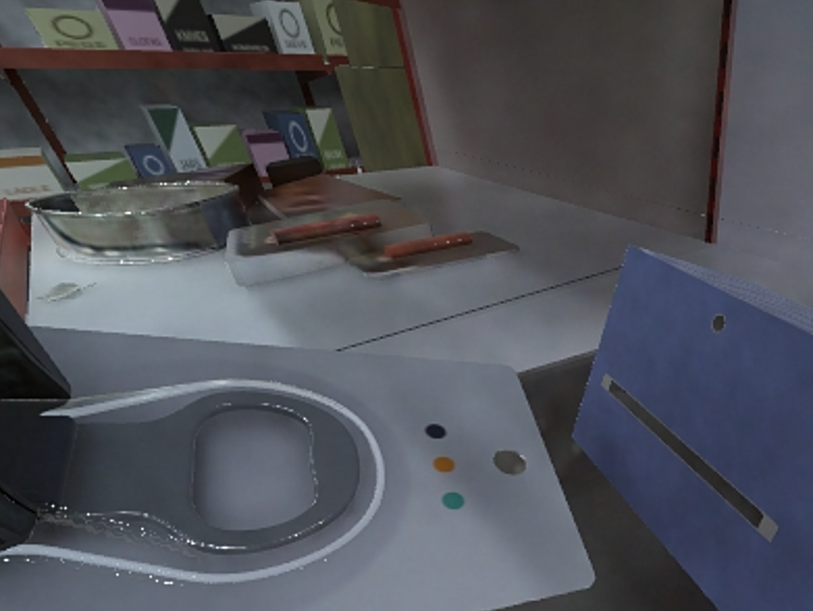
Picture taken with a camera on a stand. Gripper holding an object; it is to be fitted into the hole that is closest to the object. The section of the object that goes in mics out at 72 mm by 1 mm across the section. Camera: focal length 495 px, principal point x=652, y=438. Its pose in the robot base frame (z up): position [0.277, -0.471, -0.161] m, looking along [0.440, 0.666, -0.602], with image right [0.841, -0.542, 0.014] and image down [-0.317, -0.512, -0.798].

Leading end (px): x=549, y=460
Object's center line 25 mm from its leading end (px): x=452, y=464
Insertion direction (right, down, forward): [0.78, 0.00, 0.63]
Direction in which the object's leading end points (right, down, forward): [0.78, -0.01, 0.63]
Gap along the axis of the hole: 34.5 mm
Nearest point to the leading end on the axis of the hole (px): x=568, y=442
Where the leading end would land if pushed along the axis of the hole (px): x=651, y=457
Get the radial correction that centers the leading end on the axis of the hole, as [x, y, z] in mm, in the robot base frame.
[3.4, -5.8, 8.6]
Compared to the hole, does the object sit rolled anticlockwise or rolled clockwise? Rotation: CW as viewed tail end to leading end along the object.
Clockwise
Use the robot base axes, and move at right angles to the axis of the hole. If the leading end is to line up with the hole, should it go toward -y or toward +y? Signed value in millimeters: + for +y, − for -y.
-5.8
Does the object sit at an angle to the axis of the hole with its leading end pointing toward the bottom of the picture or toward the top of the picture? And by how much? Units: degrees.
0°
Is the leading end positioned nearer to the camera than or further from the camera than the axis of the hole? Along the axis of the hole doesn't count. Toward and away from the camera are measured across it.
Further
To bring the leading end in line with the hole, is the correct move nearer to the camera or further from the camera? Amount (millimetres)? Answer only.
9.9 mm nearer
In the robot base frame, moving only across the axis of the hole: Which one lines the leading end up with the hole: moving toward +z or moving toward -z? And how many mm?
8.6 mm +z
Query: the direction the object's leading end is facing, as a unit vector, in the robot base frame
[0.93, 0.00, -0.36]
